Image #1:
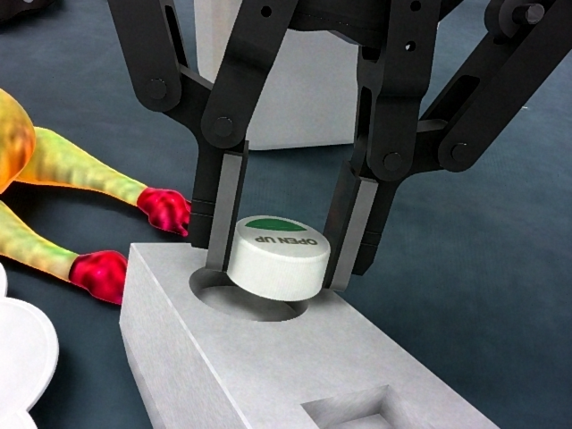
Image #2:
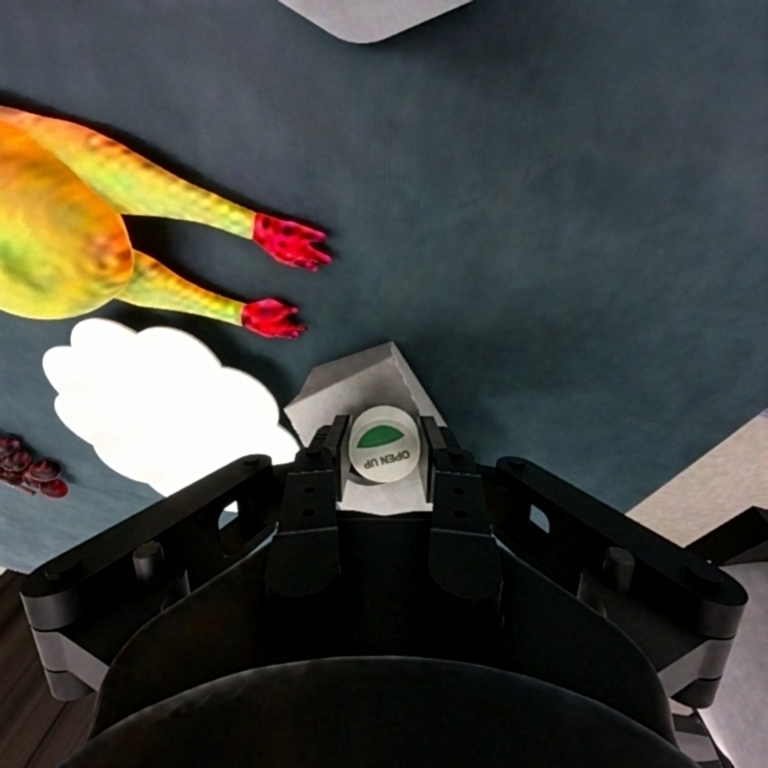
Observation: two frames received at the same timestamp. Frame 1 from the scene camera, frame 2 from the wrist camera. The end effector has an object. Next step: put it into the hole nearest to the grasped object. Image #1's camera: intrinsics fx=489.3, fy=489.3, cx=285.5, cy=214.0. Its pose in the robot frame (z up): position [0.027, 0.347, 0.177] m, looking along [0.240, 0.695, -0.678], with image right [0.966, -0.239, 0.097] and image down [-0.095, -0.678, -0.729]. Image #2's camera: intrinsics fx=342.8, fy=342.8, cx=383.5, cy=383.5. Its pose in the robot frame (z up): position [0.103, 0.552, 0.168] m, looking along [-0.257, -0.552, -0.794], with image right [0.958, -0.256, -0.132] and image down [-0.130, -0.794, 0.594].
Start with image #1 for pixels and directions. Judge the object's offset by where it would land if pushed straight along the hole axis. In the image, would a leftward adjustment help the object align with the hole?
Yes
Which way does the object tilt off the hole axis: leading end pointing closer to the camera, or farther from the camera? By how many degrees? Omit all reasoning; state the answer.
4 deg farther
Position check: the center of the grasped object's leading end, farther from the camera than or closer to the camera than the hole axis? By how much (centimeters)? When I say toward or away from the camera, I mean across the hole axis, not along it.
0.85 cm farther
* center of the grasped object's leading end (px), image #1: [273, 274]
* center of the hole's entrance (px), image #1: [249, 289]
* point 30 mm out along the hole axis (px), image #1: [270, 196]
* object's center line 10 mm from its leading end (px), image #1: [280, 246]
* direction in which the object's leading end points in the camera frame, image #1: [-0.22, 0.91, 0.35]
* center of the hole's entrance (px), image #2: [369, 450]
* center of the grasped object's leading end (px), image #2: [384, 437]
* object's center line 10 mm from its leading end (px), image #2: [384, 447]
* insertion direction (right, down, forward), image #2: [-0.01, -0.19, 0.98]
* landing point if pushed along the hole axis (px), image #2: [384, 435]
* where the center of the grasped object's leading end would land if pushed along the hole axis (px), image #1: [271, 282]
